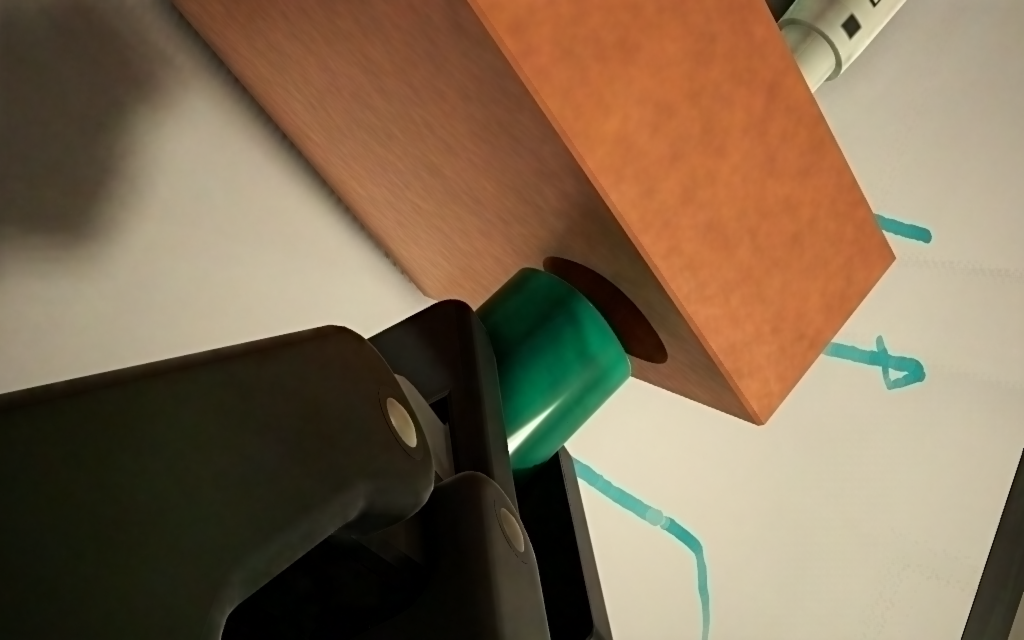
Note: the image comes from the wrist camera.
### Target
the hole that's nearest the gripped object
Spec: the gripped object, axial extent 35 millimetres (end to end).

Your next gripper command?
Swing the gripped object's tail end 4° right, pivoting on its leading end. Move the gripped object 1.8 mm right and 0.8 mm away from the camera. Then guide it straight in.

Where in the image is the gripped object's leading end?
[575, 322]

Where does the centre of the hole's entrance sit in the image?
[603, 310]

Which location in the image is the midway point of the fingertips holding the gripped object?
[443, 414]

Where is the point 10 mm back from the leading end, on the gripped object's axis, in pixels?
[520, 375]

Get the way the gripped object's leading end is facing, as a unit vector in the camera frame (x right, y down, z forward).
[0.70, -0.66, 0.28]

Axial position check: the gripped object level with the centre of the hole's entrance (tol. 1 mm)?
No

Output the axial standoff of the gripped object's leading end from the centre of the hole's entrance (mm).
3.9 mm

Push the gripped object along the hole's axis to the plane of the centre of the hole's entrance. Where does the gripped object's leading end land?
[594, 299]

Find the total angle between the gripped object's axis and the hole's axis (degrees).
5°
